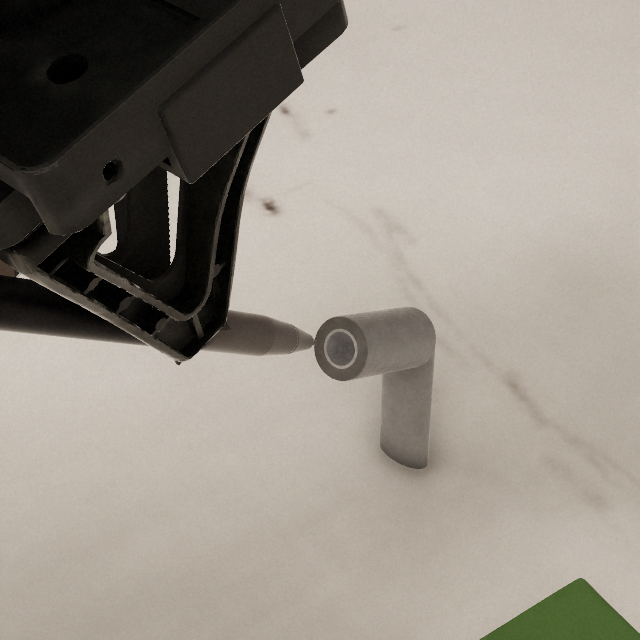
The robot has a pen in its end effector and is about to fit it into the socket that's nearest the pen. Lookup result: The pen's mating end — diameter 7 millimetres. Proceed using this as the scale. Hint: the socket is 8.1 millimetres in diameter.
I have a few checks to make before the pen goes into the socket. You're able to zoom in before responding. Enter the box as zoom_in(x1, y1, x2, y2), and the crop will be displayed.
zoom_in(190, 220, 380, 410)
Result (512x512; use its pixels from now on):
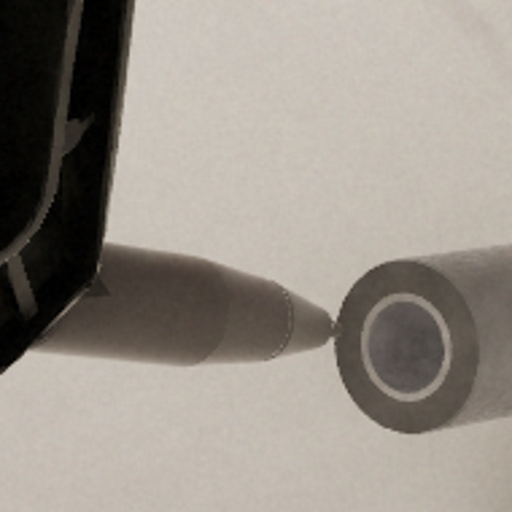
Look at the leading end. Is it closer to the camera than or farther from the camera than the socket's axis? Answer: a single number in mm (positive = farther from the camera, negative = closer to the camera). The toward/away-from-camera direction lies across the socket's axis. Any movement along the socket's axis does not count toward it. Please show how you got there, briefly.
Leading end at (339, 330), socket at (405, 347)
Gap along the axis ≈ 11.8 mm
Pushed straight in, it lands at (416, 318)
Its miss has a component of 14.8 px closer to the camera
Scale that way ≈ 9.41 px/mm
Offset = 14.8 / 9.41 = 1.6 mm
=> -1.6
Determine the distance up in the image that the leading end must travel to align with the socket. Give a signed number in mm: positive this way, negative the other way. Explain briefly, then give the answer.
Leading end at (339, 330), socket at (405, 347)
Gap along the axis ≈ 11.8 mm
Pushed straight in, it lands at (416, 318)
Its miss has a component of 26.5 px up in the image
Scale that way ≈ 11.38 px/mm
Offset = 26.5 / 11.38 = 2.3 mm
=> -2.3
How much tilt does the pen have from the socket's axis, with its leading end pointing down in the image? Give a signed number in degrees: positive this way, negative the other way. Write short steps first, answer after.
Leading end at (339, 330)
30 mm back along its center line: (123, 303)
If it were straight, that would be at (124, 364)
The difference has a component of 61.0 px up in the image
At about 12.61 px/mm, that's 61.0 / 12.61 = 4.8 mm
Its tail end leans asin(4.8 / 30) = 9° that way, so its leading end points down in the image
=> 9
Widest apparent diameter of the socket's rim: 92 px
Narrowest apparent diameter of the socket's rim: 76 px
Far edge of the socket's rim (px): (368, 353)
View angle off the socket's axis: 34°
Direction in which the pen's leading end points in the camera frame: [0.57, 0.09, 0.82]
